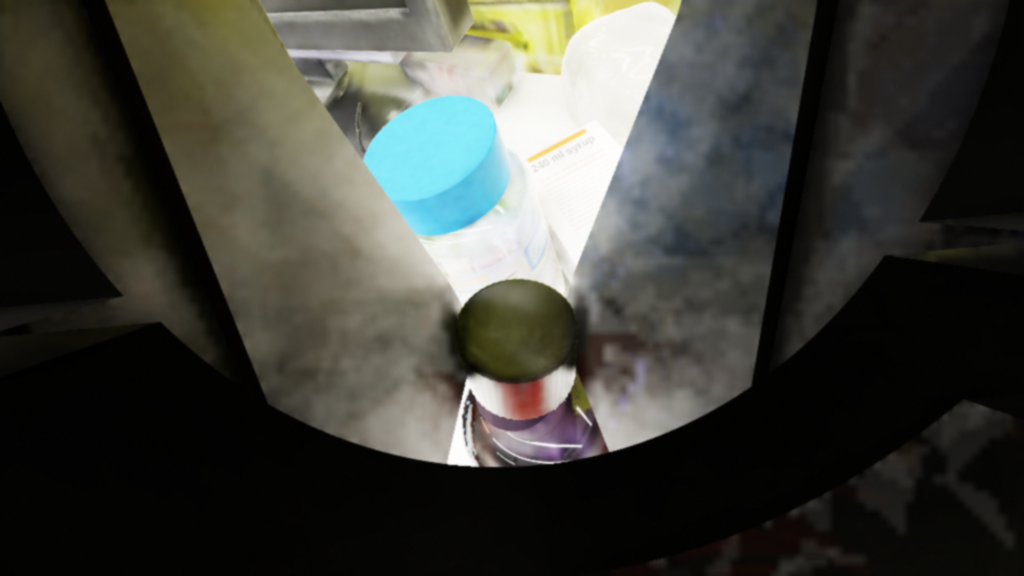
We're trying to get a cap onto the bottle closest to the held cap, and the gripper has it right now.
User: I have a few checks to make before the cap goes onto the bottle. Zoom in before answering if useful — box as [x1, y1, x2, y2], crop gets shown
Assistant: [430, 280, 630, 480]
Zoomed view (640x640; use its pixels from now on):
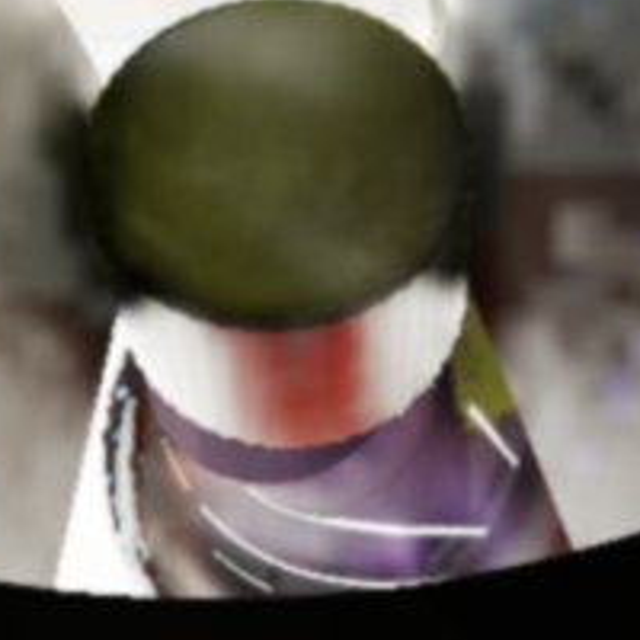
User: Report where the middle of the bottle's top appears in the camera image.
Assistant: [272, 344]
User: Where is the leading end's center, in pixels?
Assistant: [291, 281]
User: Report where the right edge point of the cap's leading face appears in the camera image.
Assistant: [465, 282]
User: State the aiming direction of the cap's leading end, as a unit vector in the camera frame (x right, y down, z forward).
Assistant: [0.07, 0.62, 0.79]
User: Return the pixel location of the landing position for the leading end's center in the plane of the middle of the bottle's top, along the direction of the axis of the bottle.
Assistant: [311, 306]
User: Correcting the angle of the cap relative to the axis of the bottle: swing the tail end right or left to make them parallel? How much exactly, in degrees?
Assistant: left, 12°
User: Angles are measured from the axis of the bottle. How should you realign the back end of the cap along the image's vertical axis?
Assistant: Tilt it down
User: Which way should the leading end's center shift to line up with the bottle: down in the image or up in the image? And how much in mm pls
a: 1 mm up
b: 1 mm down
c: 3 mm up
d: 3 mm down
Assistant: d
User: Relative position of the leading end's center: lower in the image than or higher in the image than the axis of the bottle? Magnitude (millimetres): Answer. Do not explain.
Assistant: higher, 3 mm
